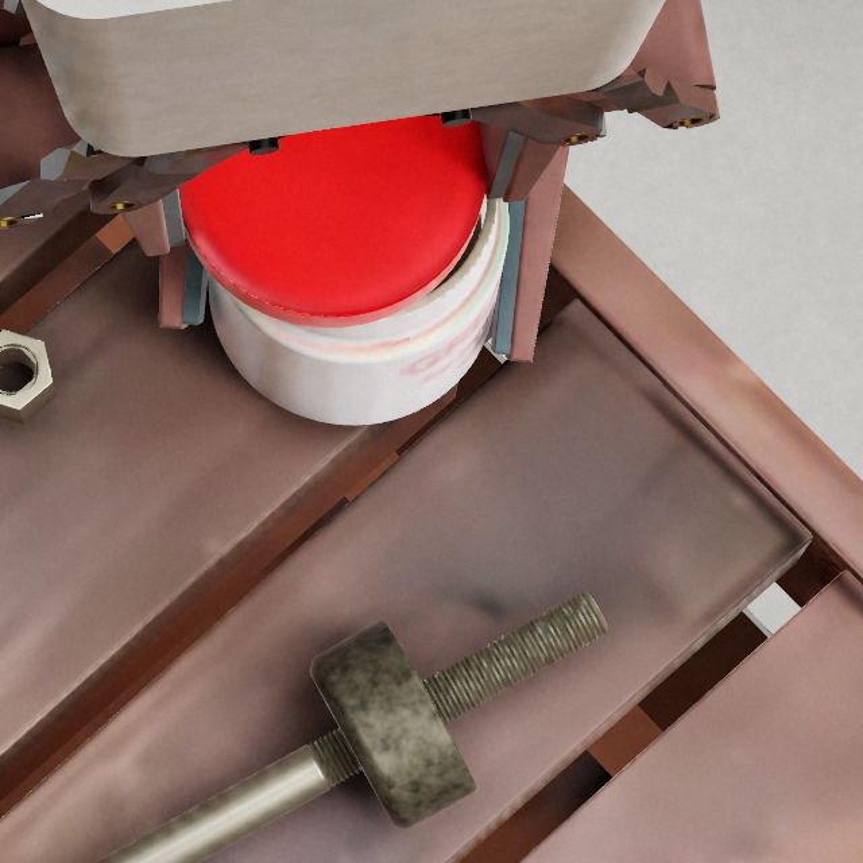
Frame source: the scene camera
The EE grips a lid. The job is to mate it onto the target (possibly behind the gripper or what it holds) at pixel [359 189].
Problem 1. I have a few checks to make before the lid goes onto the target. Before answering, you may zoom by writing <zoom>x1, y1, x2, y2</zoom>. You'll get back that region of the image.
<zoom>0, 0, 530, 530</zoom>
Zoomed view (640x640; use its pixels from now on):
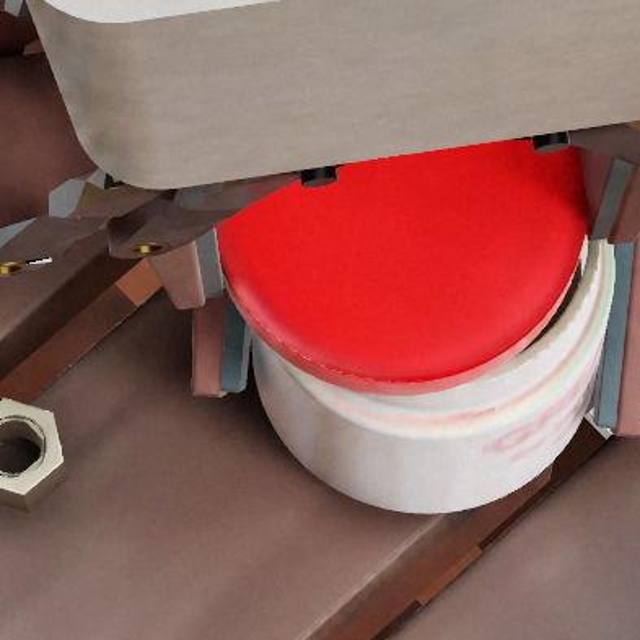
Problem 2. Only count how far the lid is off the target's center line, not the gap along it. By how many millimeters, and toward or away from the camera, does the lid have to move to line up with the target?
1.3 mm away from the camera.
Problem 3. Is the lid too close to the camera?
Yes.
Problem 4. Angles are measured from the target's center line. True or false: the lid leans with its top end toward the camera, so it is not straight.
True
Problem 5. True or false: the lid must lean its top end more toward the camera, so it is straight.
False
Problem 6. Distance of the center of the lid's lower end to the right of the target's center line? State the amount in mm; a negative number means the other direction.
-5.7
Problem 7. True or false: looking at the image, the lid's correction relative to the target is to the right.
True
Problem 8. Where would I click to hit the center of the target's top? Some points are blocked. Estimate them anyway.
(434, 229)
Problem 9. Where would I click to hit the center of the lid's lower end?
(397, 212)
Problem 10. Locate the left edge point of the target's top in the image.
(265, 216)
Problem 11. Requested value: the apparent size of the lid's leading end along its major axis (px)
376 px
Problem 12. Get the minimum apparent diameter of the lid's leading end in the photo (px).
365 px
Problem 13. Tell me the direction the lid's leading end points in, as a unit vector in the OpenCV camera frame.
[-0.05, 0.14, 0.99]
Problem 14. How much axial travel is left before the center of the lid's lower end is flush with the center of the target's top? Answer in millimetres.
9.2 mm
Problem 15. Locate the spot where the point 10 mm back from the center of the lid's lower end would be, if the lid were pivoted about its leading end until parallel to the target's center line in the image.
(398, 187)
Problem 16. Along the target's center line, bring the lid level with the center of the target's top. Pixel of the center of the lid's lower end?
(395, 234)
